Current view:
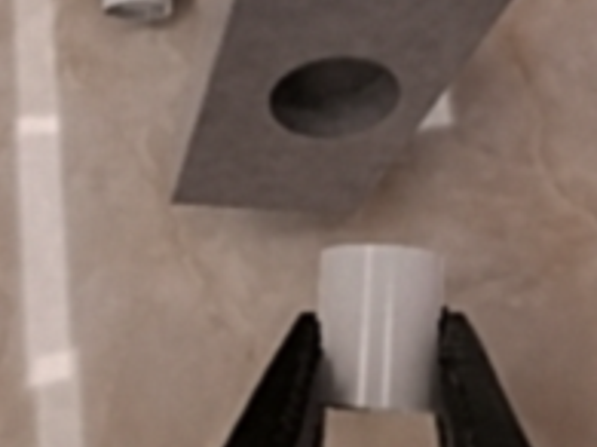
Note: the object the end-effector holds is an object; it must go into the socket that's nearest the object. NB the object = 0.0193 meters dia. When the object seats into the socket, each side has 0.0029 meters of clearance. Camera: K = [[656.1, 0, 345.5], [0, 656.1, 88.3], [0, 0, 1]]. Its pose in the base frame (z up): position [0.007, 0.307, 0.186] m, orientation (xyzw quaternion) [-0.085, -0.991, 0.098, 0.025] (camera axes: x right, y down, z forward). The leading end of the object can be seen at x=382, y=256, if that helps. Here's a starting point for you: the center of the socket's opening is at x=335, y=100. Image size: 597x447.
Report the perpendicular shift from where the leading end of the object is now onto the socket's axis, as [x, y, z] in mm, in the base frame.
[3.9, 0.0, -0.4]
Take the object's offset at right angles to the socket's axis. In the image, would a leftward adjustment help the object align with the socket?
Yes
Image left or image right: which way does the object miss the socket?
Image right
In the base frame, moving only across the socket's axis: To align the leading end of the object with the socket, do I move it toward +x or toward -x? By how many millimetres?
3.9 mm +x
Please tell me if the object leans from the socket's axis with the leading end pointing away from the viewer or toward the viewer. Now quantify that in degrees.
13.9° toward
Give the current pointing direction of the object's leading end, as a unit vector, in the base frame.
[-0.23, -0.95, -0.21]
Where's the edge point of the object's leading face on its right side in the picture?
x=443, y=258
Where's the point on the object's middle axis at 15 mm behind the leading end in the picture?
x=379, y=357
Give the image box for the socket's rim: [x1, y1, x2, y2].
[269, 56, 400, 138]
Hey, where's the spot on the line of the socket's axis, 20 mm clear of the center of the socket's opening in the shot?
x=348, y=192
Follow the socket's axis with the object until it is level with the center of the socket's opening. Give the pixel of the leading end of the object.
x=355, y=96
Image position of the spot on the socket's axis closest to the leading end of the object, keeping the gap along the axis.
x=357, y=260
